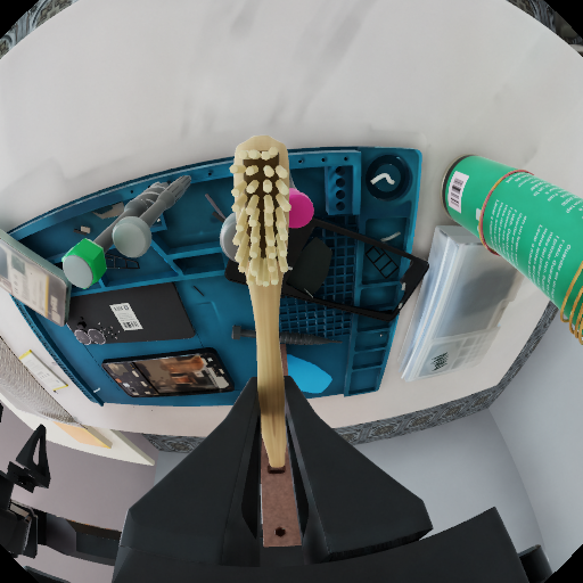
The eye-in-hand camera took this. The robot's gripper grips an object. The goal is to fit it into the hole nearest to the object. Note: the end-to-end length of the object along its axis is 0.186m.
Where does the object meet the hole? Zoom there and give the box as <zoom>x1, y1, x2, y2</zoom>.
<zoom>230, 400, 350, 520</zoom>
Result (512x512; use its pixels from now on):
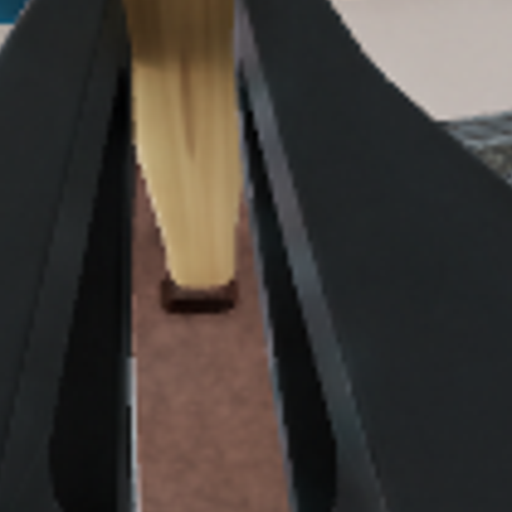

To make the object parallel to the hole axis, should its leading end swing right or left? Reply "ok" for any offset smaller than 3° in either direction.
ok

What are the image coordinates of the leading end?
(203, 280)

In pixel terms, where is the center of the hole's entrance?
(198, 293)

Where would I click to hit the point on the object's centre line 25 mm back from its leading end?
(199, 233)

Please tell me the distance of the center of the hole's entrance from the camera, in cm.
20.6 cm

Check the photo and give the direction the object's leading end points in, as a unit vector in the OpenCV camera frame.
[-0.02, 0.81, 0.59]

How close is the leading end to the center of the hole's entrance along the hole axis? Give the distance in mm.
Hard to tell from this far: probably 0 to 16 mm. A closer look would settle it.

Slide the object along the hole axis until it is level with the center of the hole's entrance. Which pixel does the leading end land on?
(204, 295)
